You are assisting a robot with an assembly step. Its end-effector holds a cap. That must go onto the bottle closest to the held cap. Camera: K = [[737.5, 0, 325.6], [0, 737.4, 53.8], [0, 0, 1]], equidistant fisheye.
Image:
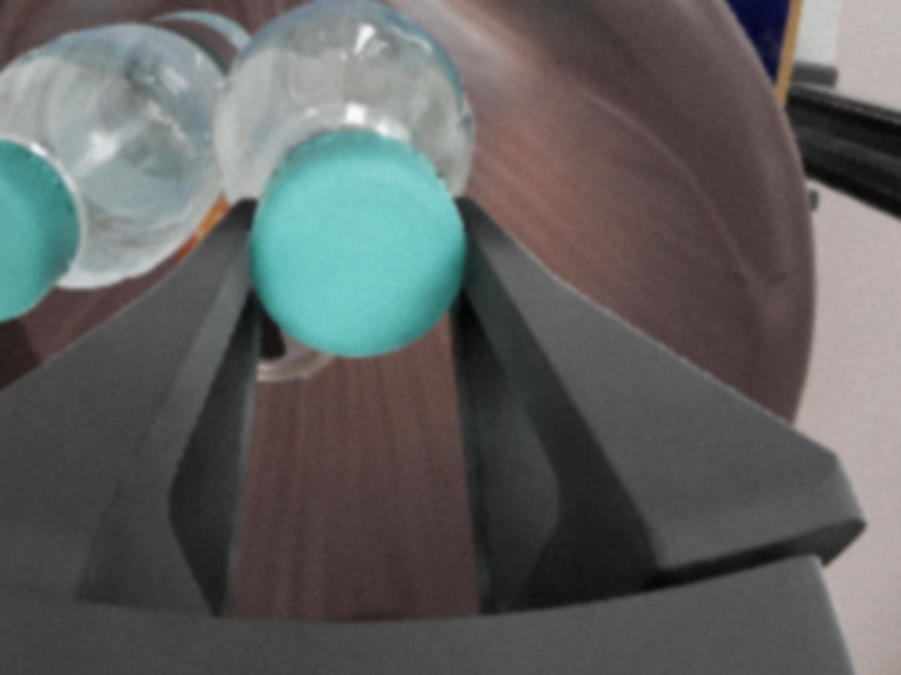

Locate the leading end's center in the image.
[355, 227]
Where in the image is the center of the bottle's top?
[341, 192]
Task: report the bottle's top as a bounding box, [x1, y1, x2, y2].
[250, 102, 432, 275]
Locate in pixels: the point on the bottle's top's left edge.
[250, 191]
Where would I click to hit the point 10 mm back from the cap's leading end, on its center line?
[357, 249]
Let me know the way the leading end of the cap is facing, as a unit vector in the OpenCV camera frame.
[0.01, -0.08, 1.00]
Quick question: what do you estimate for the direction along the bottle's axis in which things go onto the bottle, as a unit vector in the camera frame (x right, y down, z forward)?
[0.03, -0.10, 1.00]
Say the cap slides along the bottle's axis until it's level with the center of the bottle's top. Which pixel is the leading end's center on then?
[354, 200]
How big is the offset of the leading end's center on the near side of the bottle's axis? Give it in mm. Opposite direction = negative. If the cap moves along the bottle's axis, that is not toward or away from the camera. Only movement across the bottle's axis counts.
-2
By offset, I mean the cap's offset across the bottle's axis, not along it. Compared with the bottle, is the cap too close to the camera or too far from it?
Too far
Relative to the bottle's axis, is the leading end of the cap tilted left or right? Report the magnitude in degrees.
Left, 1 deg
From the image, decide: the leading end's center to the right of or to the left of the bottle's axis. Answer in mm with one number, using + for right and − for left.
2
